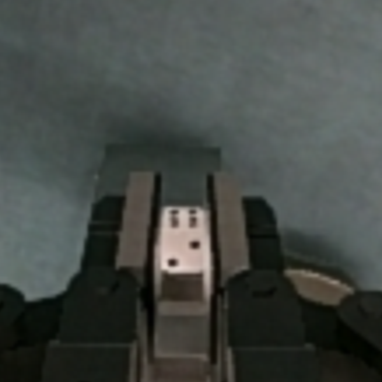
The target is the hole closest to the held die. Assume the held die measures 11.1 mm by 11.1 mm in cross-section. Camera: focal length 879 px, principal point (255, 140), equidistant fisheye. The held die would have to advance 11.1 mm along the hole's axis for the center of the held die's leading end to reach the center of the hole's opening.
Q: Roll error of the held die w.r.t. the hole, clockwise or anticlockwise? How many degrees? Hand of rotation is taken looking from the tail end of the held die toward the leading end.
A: Can't tell exactly from this view: probably between 5° clockwise and 24° anticlockwise. I'd look again from closer, or from another side.
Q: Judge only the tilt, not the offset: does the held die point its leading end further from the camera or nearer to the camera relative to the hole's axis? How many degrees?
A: nearer, 1°
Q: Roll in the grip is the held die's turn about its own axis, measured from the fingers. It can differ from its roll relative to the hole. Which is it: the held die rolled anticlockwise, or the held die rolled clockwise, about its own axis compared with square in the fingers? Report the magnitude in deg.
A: Hard to tell from this view: somewhere between 23° clockwise and 5° anticlockwise. A closer look or another angle would help.
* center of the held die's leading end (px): (183, 261)
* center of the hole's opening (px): (180, 294)
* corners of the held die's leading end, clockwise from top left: (158, 247), (206, 247), (208, 275), (158, 275)
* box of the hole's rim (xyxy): [151, 277, 207, 312]
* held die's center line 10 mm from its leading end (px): (183, 222)
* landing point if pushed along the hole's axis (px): (181, 301)
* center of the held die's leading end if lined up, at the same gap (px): (181, 254)
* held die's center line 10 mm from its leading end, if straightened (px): (184, 222)
